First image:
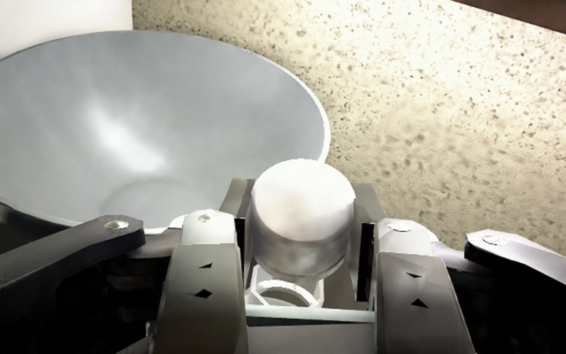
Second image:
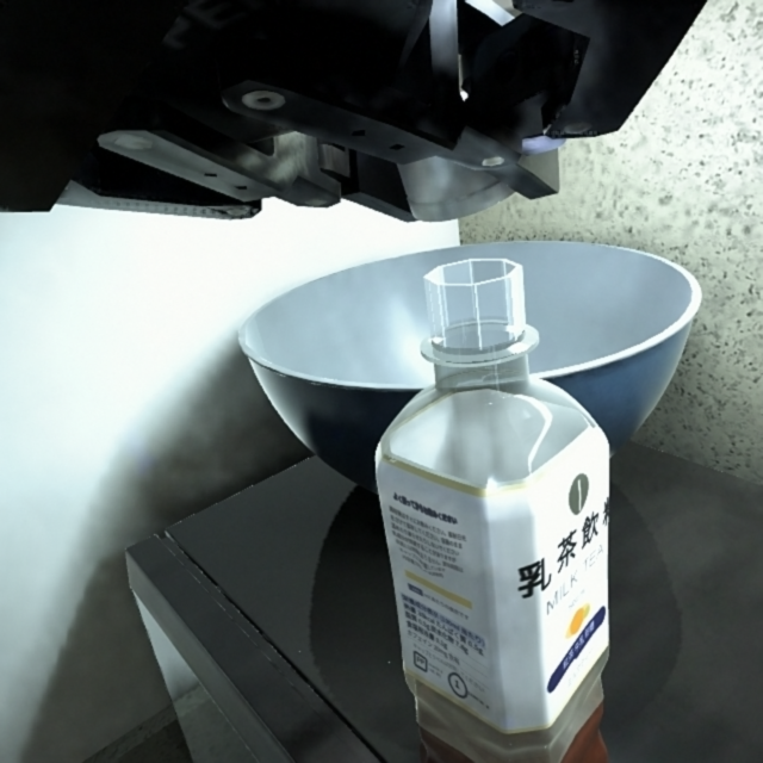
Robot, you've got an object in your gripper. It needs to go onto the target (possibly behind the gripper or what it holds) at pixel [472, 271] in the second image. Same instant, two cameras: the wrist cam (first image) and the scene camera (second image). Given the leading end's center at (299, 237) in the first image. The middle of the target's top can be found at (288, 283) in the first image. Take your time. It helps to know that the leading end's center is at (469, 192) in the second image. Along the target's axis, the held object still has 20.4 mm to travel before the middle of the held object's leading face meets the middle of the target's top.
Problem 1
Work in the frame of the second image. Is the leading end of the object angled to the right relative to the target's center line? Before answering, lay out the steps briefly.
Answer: Leading end at (469, 192)
10 mm back along its center line: (458, 156)
If it were straight, that would be at (466, 152)
The difference has a component of 8.6 px to the left
At about 3.99 px/mm, that's 8.6 / 3.99 = 2.2 mm
Its top leans asin(2.2 / 10) = 13° that way, so its leading end points to the right
Answer: Yes

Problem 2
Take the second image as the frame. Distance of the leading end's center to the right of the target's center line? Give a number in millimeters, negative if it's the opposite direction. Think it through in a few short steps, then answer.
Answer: Leading end at (469, 192), target at (472, 271)
Gap along the axis ≈ 20.4 mm
Pushed straight on, it lands at (475, 268)
Its miss has a component of 3.4 px to the right
Scale that way ≈ 3.73 px/mm
Offset = 3.4 / 3.73 = 0.9 mm
Answer: 0.9

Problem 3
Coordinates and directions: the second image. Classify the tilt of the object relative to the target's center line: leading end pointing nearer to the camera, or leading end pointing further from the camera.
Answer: Further

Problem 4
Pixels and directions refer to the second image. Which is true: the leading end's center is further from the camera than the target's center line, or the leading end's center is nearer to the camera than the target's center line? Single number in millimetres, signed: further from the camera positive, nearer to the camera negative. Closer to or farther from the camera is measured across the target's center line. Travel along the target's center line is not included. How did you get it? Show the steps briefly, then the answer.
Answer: The second image: leading end at (469, 192), target at (472, 271)
The first image: leading end at (299, 237), target at (288, 283)
Let g be the gap along the axis, d the offset away from the second image's camera, and s the offset to the right in the second image
s ≈ 0.9 mm
In the second image it looks 20.2 mm out along the axis: 0.97 g + 0.26 d = 20.2
In the first image it looks -0.3 mm across the axis (right is positive): -0.52 d + 0.85 s = -0.3
Solving: g = 20.3 mm, d = 2.0 mm
Answer: 2.0
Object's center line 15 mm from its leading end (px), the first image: (302, 212)
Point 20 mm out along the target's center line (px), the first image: (299, 243)
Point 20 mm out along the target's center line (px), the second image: (466, 195)
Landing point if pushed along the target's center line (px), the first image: (288, 278)

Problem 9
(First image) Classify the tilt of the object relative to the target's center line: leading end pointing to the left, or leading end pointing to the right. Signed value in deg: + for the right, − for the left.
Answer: 5

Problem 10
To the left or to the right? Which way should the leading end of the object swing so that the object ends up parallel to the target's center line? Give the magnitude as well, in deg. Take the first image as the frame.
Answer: Left, 5°
